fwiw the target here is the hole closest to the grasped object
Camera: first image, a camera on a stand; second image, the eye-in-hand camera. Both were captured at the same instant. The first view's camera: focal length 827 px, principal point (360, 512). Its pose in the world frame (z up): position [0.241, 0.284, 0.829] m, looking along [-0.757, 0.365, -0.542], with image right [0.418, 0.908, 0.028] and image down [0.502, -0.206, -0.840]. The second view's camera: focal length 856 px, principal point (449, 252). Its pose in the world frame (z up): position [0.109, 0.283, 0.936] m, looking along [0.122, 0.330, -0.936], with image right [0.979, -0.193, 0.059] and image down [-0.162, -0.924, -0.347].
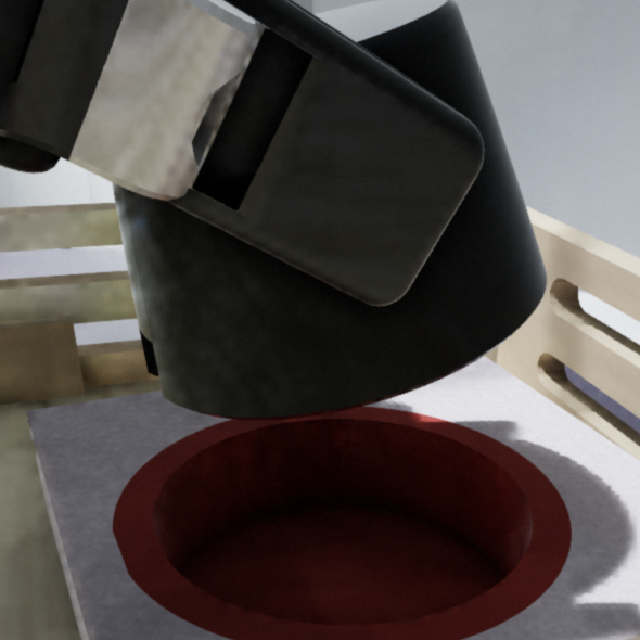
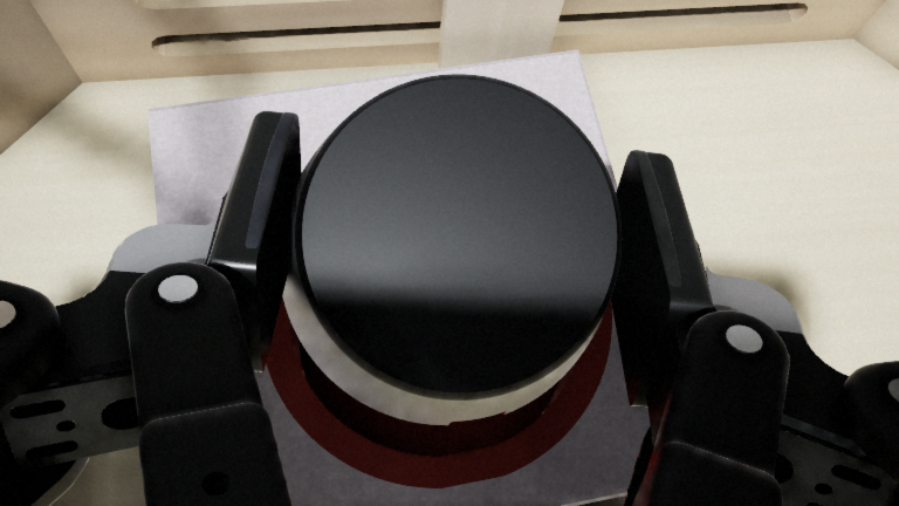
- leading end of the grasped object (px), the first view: (343, 314)
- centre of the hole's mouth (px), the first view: (343, 502)
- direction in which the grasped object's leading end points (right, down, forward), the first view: [0.22, 0.78, 0.58]
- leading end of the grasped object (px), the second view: (446, 256)
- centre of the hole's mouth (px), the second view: (437, 306)
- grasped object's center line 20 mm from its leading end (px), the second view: (453, 245)
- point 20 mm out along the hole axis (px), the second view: (442, 277)
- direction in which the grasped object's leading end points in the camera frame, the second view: [-0.06, 0.09, 0.99]
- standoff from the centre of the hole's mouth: 34.4 mm
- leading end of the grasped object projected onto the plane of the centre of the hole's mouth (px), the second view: (437, 309)
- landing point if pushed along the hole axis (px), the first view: (339, 502)
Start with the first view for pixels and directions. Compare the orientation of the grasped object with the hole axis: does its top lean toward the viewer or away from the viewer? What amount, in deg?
4 degrees toward
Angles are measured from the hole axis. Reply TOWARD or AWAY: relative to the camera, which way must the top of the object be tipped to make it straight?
AWAY
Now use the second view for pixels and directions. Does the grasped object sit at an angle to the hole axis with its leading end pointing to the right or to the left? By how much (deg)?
2 degrees left
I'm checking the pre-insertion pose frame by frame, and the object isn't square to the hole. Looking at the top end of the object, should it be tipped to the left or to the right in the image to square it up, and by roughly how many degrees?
To the left, about 2°
